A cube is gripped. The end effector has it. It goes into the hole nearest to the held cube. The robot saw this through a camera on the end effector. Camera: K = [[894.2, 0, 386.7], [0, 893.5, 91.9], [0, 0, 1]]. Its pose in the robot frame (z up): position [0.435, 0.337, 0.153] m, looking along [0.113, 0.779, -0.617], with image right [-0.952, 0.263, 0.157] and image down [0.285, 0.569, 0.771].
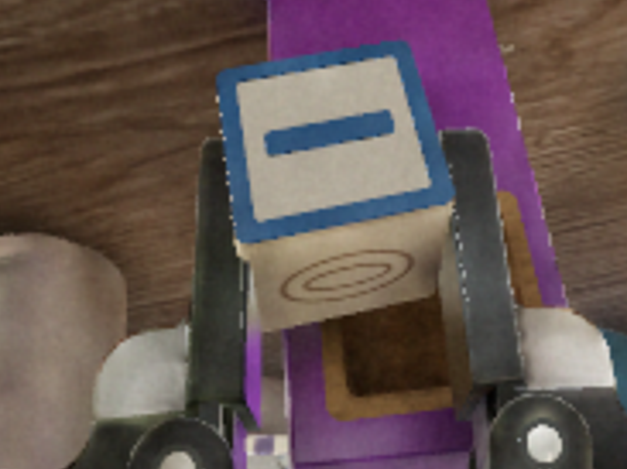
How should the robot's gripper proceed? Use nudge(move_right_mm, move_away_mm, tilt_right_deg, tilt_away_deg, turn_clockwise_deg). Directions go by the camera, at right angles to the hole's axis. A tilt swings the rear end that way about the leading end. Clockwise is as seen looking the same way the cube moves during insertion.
nudge(17.8, -5.4, 4, 1, 5)
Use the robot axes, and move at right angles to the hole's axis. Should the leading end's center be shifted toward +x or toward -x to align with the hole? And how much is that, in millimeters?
-x, 14.4 mm
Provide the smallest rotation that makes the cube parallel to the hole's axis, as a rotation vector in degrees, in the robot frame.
[0, 0, -4]
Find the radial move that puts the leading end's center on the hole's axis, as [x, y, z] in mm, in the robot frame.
[-14.4, 5.4, 10.5]
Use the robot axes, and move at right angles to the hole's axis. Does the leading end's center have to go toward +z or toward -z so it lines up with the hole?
+z
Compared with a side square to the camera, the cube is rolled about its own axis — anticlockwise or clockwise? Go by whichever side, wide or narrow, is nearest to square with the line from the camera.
anticlockwise
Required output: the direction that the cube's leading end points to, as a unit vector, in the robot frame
[0.28, 0.96, 0.01]
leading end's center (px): x=330, y=236
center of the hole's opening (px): x=430, y=294
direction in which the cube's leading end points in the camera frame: [-0.02, 0.63, 0.77]
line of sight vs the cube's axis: 30°
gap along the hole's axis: 3.5 mm
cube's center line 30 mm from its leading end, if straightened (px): x=339, y=128
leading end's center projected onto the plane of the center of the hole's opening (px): x=330, y=247
